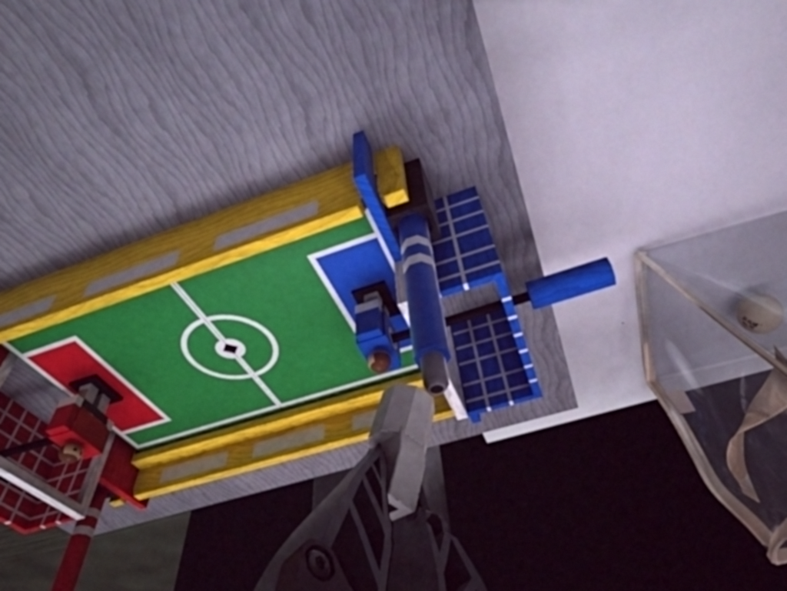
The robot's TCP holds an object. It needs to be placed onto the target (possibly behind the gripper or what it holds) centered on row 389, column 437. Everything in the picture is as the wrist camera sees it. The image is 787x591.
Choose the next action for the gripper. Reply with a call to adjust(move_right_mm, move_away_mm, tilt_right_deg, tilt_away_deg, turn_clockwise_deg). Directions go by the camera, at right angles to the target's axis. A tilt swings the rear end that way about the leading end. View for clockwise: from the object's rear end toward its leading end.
adjust(9.3, 3.0, 16, 4, 0)
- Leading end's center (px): [408, 401]
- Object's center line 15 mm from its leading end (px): [398, 440]
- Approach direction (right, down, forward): [-0.06, -0.67, 0.74]
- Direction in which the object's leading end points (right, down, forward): [0.23, -0.63, 0.74]
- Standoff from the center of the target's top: 6 mm
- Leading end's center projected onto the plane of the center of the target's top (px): [407, 386]
